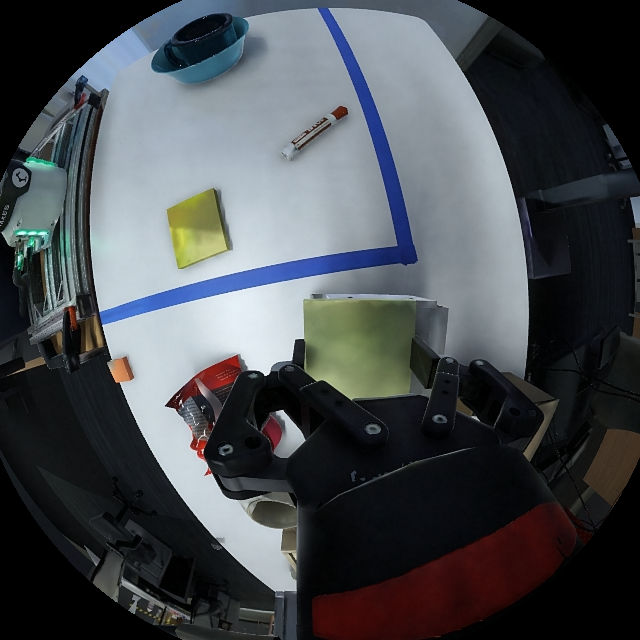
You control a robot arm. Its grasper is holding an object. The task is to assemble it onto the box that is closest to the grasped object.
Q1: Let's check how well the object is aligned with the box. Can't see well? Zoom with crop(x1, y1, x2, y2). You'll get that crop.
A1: crop(180, 190, 520, 530)
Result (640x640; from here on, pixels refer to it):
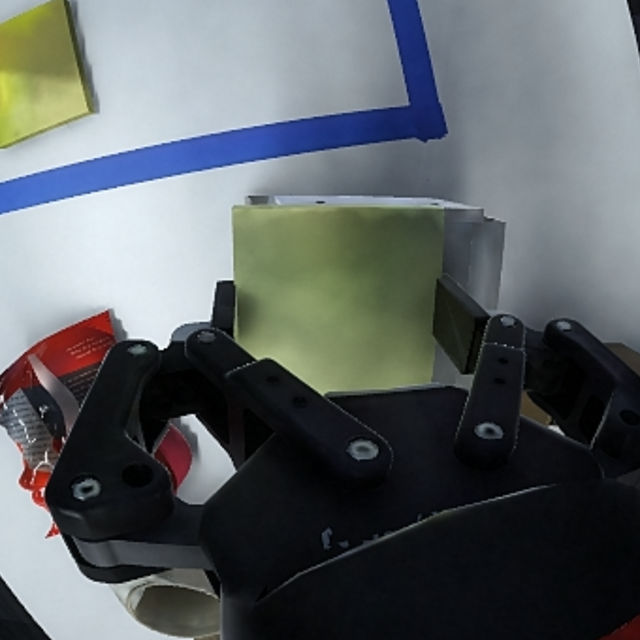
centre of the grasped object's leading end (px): x=337, y=304
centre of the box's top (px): x=381, y=351
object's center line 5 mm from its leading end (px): x=339, y=308
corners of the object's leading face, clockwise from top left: x=233, y=204, x=437, y=204, x=422, y=385, x=237, y=395
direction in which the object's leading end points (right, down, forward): [-0.03, -0.17, 0.98]
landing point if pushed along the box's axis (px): x=335, y=300
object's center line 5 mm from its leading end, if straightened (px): x=339, y=308
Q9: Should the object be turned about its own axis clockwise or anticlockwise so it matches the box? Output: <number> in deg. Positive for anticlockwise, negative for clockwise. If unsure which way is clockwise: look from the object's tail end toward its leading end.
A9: -1
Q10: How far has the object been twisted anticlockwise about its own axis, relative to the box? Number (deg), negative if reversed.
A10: 1
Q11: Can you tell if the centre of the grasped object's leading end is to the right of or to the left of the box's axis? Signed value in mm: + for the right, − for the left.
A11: -21
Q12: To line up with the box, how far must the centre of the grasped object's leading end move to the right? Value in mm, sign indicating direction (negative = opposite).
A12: 21
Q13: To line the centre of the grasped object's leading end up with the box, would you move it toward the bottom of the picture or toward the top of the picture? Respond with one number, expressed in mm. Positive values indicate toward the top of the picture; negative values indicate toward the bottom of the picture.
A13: -23
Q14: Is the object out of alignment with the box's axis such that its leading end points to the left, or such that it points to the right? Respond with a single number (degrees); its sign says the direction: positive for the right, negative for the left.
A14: 1
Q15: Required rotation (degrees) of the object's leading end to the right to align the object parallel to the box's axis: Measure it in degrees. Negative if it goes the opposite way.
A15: -1
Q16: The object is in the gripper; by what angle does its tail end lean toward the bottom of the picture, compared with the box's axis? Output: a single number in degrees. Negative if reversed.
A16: 0
